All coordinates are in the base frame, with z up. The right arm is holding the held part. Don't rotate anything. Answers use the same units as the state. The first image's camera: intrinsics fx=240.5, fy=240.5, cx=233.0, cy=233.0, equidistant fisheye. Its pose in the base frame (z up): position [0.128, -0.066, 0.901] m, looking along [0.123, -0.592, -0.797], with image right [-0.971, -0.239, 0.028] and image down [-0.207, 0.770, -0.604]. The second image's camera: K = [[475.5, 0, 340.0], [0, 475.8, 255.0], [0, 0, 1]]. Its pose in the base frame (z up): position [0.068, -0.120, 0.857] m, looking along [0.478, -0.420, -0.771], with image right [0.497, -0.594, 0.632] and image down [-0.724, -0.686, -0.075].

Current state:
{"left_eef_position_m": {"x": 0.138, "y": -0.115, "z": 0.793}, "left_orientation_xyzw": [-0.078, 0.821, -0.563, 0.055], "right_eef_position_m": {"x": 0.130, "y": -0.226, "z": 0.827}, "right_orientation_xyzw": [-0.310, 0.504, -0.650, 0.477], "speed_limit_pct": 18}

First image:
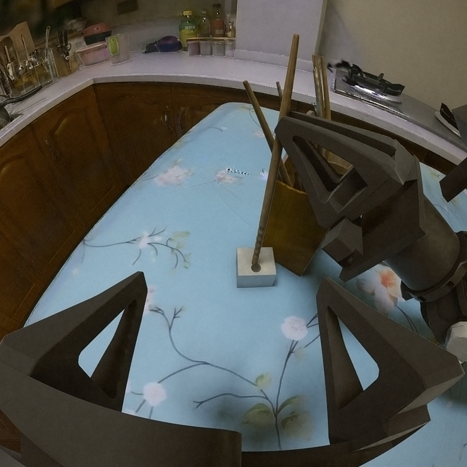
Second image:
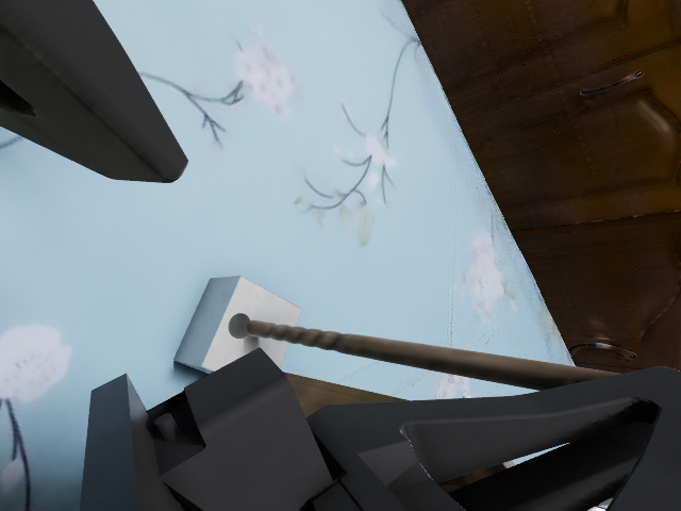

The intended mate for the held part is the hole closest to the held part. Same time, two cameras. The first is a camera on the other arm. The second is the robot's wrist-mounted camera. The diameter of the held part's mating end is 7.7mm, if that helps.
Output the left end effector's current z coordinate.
0.793
